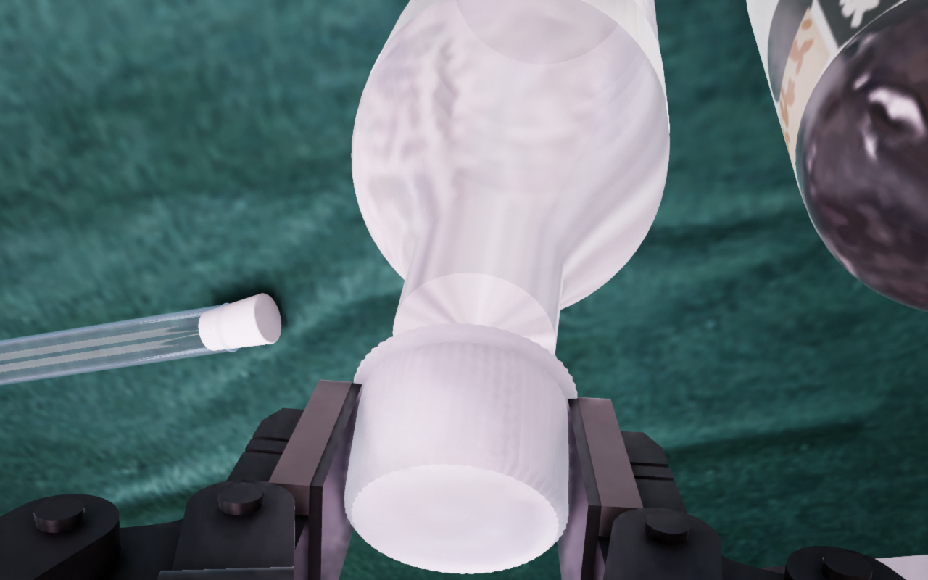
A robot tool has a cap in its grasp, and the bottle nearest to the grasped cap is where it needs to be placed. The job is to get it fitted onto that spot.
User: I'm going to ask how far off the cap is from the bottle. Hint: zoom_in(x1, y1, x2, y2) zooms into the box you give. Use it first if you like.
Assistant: zoom_in(310, 160, 670, 520)
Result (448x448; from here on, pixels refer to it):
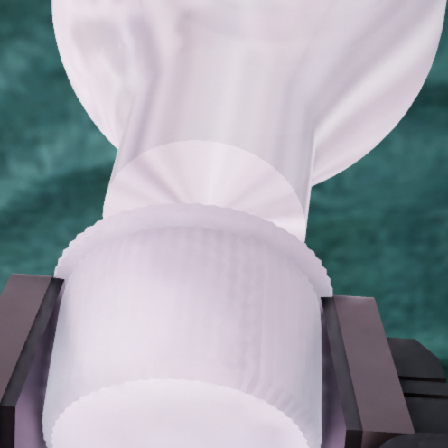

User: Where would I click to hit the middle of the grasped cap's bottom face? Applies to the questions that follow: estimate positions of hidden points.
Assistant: (192, 295)

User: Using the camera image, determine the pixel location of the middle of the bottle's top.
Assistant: (203, 227)

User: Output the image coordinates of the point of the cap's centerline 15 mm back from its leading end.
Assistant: (184, 398)

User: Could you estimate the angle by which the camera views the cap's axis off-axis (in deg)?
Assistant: 53

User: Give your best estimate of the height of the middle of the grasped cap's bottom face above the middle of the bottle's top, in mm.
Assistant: 8.0

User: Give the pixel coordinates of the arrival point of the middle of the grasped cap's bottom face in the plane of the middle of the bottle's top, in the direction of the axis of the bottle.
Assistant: (200, 255)

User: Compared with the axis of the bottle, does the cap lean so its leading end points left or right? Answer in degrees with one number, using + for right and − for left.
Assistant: -5

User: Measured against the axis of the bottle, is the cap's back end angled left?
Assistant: No

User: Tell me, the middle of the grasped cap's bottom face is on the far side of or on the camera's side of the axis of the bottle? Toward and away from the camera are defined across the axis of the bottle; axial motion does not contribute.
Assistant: Far side

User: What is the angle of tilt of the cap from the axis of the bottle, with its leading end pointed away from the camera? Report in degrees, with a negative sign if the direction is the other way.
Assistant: -11

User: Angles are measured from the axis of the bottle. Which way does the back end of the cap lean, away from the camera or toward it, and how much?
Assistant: Away from the camera, 11 degrees.

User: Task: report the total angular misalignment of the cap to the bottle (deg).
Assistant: 12
